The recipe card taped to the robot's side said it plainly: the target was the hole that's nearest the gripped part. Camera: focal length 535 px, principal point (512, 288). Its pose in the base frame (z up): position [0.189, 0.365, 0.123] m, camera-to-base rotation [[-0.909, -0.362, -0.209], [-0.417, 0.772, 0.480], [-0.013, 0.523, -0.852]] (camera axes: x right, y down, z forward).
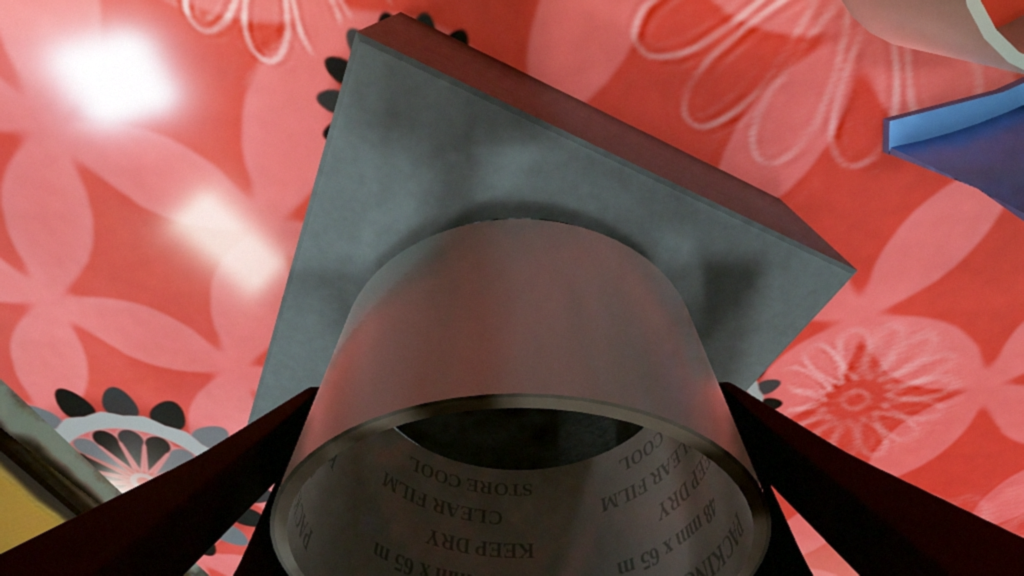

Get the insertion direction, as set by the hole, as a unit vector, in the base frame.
[0.00, 0.00, -1.00]
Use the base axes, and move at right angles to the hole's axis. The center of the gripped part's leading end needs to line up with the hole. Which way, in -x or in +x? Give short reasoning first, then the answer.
Move right ≈ 0.1 mm, along [-0.91, -0.42, 0.00]
Move away from the camera ≈ 7.0 mm, along [-0.42, 0.91, 0.00]
x: 0.1 × -0.91 + 7.0 × -0.42 = -3.0 mm
=> -x
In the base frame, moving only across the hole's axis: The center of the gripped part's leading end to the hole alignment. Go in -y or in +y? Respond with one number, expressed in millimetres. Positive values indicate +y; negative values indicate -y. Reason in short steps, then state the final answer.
Move right ≈ 0.1 mm, along [-0.91, -0.42, 0.00]
Move away from the camera ≈ 7.0 mm, along [-0.42, 0.91, 0.00]
y: 0.1 × -0.42 + 7.0 × 0.91 = 6.3 mm
=> 6.3
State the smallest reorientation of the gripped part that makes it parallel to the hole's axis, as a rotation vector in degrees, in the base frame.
[4, 2, 0]
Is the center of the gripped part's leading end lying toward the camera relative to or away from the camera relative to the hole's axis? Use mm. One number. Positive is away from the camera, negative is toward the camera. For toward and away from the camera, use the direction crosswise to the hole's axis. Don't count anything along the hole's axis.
-7.0
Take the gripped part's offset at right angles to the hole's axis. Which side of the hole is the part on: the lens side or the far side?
the lens side
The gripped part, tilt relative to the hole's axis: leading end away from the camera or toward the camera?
Toward
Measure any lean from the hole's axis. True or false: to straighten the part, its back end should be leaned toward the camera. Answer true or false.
true
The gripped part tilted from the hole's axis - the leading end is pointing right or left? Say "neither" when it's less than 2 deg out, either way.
neither
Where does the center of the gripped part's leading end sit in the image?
(518, 371)
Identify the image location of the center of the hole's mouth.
(518, 365)
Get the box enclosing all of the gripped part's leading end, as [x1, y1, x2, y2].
[343, 219, 694, 475]
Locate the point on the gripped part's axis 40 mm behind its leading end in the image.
(519, 532)
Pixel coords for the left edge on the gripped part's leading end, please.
(346, 371)
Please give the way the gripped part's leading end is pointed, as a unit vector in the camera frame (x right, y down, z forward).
[0.01, -0.59, 0.81]
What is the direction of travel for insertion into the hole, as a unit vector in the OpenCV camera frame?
[0.01, -0.52, 0.85]
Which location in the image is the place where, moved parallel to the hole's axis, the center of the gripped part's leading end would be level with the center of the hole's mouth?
(518, 343)
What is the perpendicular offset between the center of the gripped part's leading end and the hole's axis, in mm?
7.0 mm
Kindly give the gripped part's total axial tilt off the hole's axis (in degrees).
5 deg
